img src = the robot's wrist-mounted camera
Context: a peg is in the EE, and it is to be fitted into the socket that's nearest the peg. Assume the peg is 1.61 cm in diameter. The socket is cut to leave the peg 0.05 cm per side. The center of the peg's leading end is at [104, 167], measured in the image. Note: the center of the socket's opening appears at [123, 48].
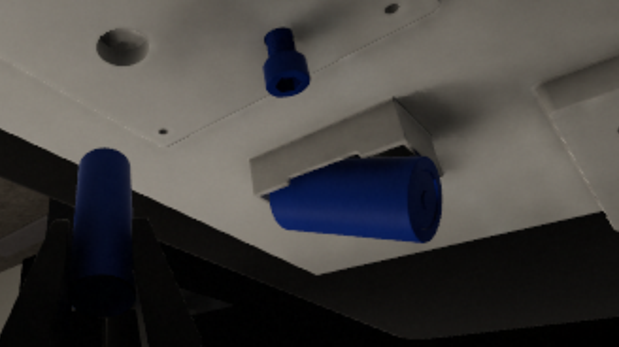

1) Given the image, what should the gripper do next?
Tilt the peg's back end 21.5° away from the viewer, pivoting on its leading end. Shift the peg 4 mm to the right and 12 mm toward the viewer. Then push it straight in.
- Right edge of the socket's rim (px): [149, 49]
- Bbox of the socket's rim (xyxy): [96, 29, 149, 66]
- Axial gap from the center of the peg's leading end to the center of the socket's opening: 38 mm
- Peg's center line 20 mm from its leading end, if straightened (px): [102, 227]
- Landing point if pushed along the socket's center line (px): [108, 73]
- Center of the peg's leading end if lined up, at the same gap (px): [120, 146]
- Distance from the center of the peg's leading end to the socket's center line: 13 mm
